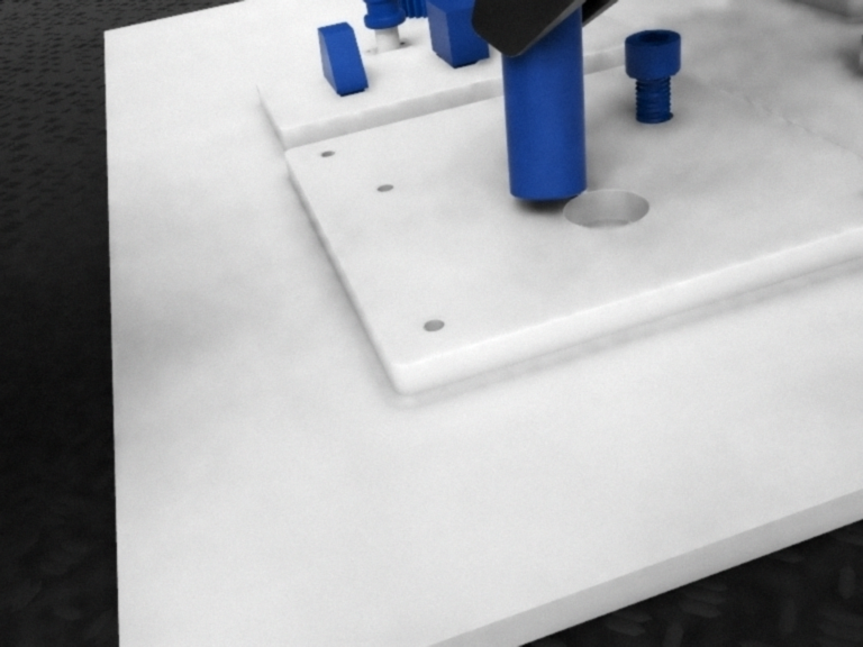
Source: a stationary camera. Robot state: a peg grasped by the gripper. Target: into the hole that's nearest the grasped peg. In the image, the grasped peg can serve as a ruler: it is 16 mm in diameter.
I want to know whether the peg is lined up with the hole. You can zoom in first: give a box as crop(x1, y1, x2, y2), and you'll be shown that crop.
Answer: crop(350, 0, 690, 340)
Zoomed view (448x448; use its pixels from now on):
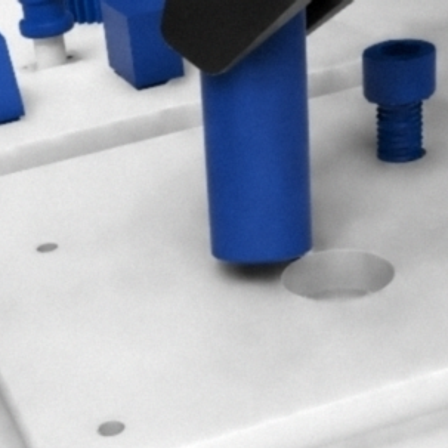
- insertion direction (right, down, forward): [0.14, 0.83, 0.54]
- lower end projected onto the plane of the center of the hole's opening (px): (263, 271)
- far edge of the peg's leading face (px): (262, 241)
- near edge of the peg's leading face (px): (261, 264)

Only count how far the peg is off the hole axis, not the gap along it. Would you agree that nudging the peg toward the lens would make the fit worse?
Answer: No

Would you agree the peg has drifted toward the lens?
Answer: No
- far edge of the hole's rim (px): (334, 249)
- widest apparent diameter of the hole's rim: 113 px
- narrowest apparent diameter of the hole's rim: 50 px

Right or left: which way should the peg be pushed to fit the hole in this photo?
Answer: It should be pushed to the right.

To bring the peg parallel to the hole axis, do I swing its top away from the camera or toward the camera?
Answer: toward

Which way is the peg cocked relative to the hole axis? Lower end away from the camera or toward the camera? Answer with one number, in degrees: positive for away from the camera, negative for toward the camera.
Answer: -13
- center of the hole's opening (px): (337, 273)
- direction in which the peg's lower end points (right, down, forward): [0.09, 0.93, 0.35]
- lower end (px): (261, 252)
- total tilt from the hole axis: 13°
